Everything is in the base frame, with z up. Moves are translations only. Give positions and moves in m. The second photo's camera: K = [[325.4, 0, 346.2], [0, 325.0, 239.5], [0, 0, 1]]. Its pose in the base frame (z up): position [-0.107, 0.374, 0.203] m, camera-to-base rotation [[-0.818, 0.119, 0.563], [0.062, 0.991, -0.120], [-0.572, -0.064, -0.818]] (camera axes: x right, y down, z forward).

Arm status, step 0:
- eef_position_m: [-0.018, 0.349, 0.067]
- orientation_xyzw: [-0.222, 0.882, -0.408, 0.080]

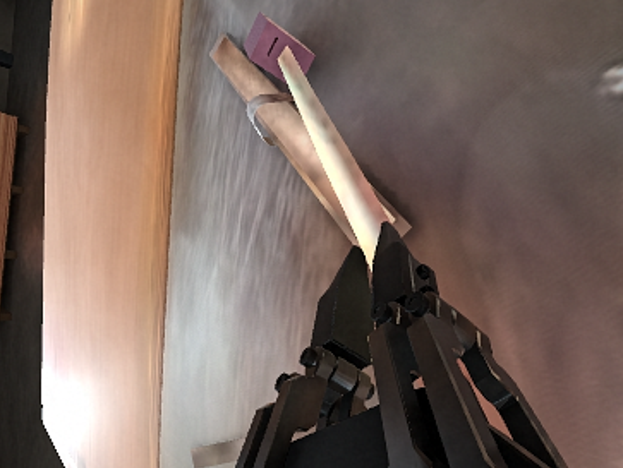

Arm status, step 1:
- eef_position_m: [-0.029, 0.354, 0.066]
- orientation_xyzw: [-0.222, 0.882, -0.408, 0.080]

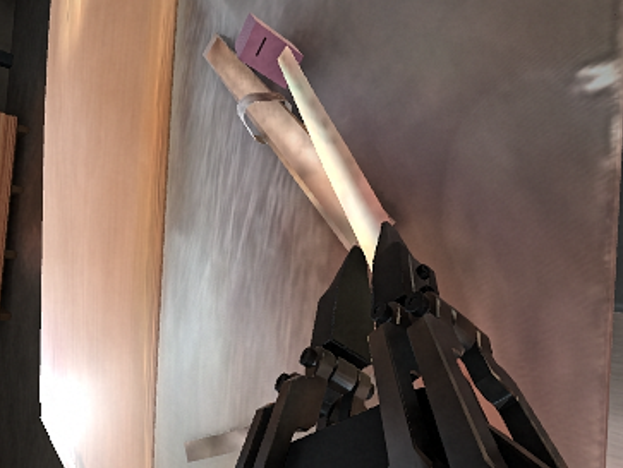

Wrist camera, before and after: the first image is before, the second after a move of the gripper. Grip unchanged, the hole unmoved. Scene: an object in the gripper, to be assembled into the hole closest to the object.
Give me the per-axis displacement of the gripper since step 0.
[-0.011, 0.005, -0.001]
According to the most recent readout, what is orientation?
[-0.222, 0.882, -0.408, 0.080]
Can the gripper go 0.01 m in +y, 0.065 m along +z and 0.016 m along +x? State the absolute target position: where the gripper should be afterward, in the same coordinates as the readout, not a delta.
[-0.013, 0.364, 0.131]
